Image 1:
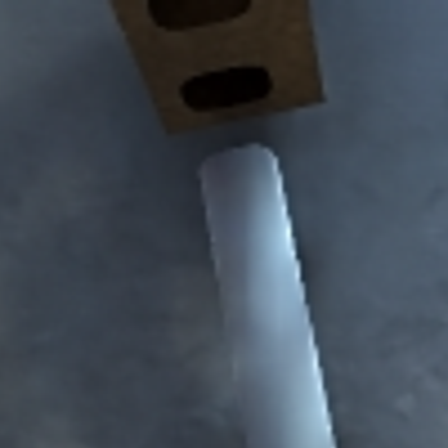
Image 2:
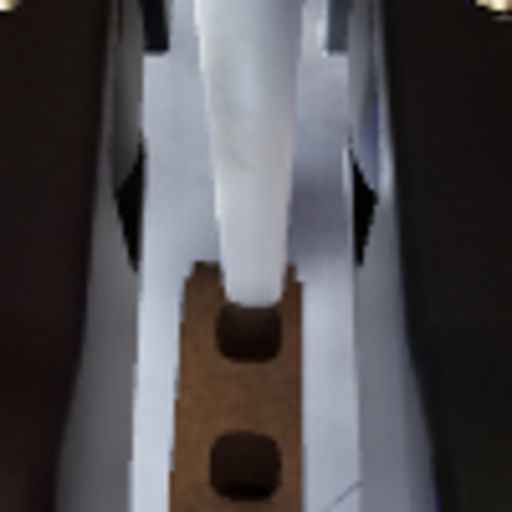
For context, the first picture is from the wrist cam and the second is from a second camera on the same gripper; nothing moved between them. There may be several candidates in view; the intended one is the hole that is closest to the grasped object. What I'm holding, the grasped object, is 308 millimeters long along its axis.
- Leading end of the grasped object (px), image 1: (237, 162)
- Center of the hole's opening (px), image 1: (226, 88)
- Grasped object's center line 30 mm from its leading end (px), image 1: (269, 329)
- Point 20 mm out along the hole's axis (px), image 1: (247, 203)
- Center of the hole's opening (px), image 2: (249, 332)
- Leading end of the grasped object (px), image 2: (254, 282)
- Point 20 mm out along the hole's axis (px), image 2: (250, 287)
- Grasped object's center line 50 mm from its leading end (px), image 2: (252, 192)
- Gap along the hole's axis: 10.2 mm
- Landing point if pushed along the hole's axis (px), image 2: (253, 305)
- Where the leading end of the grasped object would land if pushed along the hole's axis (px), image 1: (227, 106)
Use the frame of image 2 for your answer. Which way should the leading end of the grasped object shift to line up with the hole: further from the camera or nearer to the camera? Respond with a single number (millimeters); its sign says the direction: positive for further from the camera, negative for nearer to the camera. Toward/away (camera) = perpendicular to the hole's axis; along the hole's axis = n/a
-5.3
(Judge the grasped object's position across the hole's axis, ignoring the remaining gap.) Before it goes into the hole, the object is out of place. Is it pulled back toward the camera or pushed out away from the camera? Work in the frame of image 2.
Pushed out
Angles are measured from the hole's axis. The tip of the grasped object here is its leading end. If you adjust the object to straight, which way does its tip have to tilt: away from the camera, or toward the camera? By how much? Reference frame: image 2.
Toward the camera, 9 degrees
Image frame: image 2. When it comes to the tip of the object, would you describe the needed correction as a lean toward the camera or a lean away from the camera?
Toward
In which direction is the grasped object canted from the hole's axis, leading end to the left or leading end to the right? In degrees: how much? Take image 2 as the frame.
Right, 1°
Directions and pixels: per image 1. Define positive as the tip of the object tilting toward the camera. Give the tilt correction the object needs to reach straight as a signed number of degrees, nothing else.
9
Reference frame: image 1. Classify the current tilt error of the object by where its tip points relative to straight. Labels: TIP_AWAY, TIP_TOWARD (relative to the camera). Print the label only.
TIP_AWAY
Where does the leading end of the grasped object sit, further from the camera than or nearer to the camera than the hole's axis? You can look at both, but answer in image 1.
Further
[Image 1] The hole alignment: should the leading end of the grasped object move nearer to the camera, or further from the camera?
Nearer
